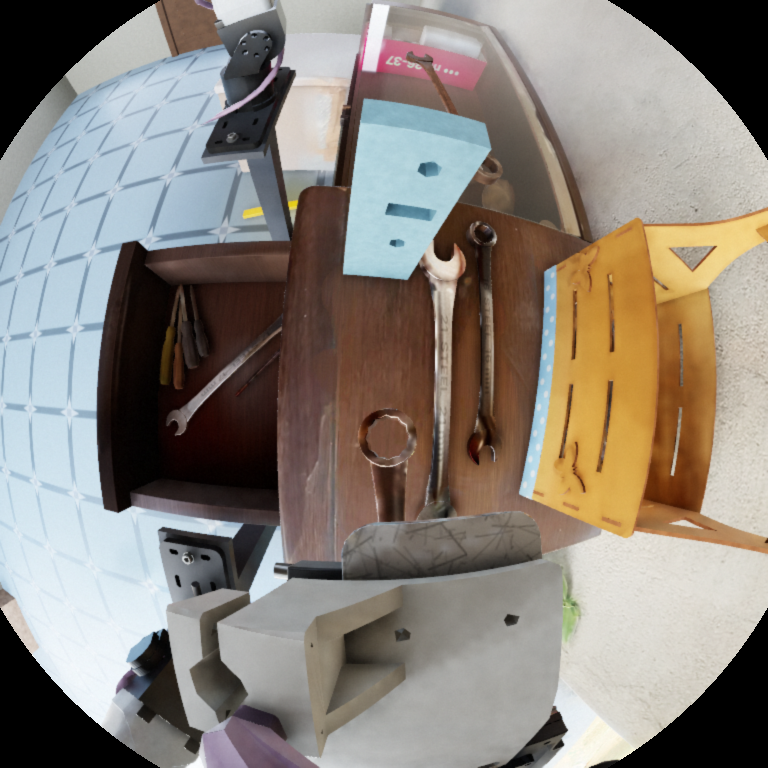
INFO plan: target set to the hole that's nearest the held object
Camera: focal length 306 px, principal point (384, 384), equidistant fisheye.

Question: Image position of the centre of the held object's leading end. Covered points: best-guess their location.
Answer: (386, 409)
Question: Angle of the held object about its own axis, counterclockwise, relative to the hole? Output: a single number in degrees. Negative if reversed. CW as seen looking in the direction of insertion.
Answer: +15
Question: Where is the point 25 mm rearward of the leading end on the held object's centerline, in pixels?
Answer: (388, 457)
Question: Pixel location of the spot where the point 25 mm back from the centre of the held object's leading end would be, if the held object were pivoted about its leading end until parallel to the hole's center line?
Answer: (385, 457)
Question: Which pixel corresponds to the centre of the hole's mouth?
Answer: (410, 212)
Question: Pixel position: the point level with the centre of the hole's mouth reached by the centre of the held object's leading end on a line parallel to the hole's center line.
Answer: (393, 211)
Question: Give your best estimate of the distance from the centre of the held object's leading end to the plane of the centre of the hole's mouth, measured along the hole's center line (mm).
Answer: 119
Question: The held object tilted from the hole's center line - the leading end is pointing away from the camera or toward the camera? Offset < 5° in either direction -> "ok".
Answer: away
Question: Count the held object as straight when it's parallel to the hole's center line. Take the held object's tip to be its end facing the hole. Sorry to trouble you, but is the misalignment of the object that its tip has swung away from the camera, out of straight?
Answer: Yes
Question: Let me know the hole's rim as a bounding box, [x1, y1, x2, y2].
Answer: [384, 202, 437, 221]
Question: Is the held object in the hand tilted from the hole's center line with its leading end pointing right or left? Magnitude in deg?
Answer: 5° left
